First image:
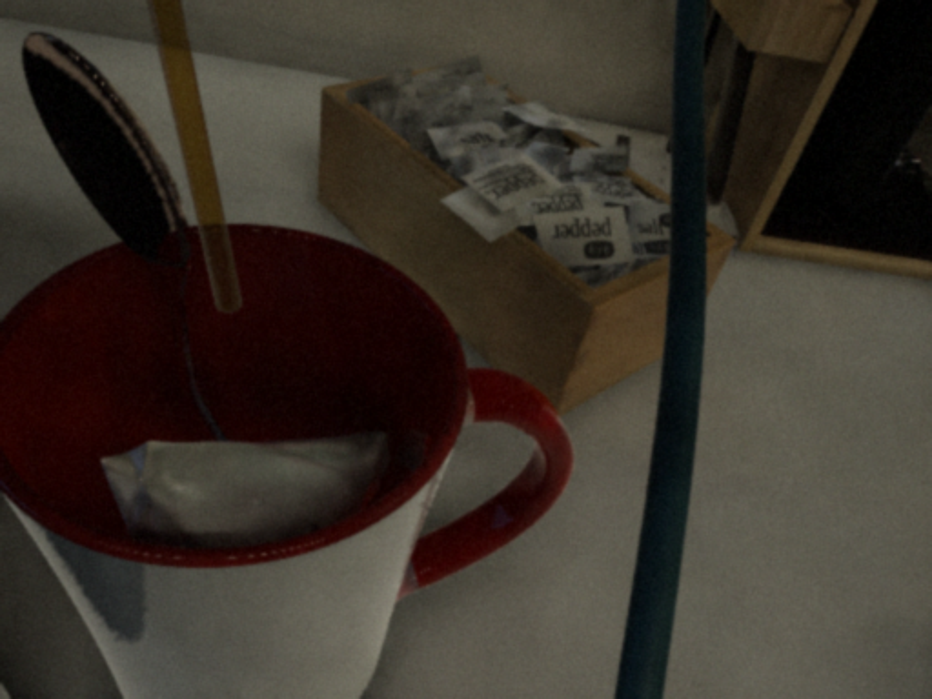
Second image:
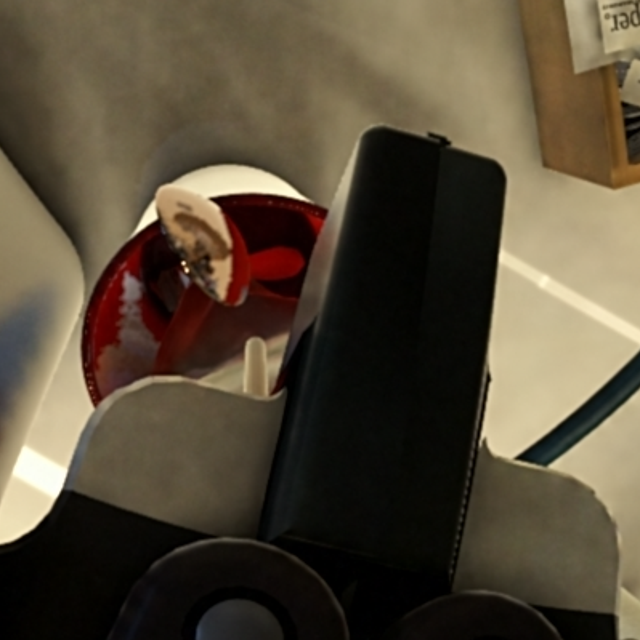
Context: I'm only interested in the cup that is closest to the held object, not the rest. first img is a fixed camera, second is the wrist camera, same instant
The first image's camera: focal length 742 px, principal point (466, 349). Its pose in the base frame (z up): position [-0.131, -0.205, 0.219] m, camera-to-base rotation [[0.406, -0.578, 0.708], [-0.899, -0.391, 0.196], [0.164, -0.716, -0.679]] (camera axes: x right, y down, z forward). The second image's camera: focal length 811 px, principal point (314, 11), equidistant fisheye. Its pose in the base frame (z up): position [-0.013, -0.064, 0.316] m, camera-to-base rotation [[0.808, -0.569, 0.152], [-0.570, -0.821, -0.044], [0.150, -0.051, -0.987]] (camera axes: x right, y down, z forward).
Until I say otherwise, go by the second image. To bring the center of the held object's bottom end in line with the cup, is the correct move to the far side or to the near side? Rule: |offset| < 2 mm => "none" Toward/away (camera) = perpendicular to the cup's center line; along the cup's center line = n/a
Far side
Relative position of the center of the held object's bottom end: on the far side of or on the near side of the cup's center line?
Near side
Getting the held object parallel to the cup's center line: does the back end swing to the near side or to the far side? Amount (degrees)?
Far side, 9°
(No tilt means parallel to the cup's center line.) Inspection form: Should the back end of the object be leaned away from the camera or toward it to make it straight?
The back end should be leaned 9° away from the camera.
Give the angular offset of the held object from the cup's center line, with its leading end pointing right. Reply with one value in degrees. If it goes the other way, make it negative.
+3
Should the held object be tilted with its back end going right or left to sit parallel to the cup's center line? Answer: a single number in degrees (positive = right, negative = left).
+3
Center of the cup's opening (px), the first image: (240, 355)
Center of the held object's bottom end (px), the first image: (229, 307)
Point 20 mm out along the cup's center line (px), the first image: (235, 274)
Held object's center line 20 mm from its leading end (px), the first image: (209, 214)
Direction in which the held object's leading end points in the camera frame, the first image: [-0.02, 0.78, 0.62]
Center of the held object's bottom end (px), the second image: (255, 345)
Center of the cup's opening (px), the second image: (252, 358)
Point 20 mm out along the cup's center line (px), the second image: (259, 387)
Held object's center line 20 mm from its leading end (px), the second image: (255, 363)
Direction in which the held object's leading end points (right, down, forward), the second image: [-0.07, 0.20, 0.98]
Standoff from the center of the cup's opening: 7 mm
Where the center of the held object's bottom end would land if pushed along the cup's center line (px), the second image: (253, 336)
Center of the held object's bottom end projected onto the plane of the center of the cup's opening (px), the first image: (231, 334)
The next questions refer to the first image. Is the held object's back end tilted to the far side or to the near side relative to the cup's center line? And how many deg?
Far side, 7°
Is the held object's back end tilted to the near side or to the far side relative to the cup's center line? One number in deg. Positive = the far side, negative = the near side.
+7
